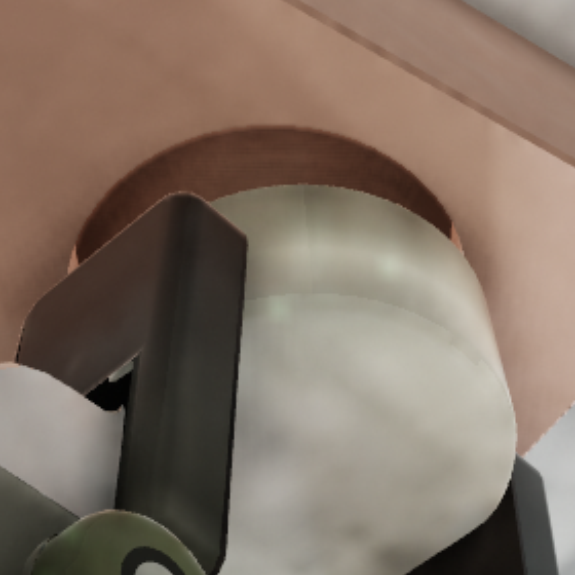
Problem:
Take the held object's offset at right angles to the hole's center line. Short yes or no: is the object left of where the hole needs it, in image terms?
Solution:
No
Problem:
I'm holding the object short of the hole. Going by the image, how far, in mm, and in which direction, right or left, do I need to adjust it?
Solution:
2 mm, left
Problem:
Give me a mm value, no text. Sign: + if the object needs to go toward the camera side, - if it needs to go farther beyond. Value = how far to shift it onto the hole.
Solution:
4
